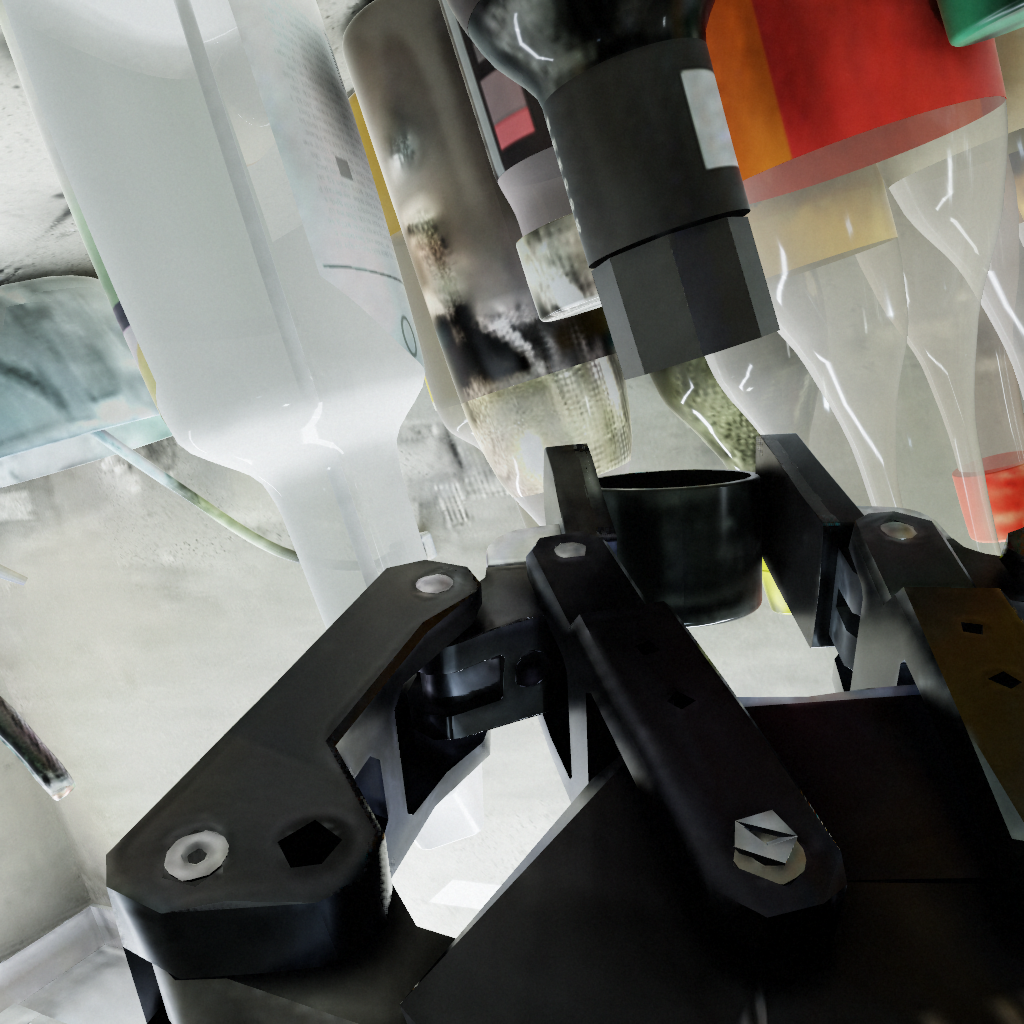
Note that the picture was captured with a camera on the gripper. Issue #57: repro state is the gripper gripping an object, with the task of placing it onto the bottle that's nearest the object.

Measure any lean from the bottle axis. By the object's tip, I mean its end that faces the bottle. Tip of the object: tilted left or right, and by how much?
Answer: Right by 14°
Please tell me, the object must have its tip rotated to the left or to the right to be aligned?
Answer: To the left.
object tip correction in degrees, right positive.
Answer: -14
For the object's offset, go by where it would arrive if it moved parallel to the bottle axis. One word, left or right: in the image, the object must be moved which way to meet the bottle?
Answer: right
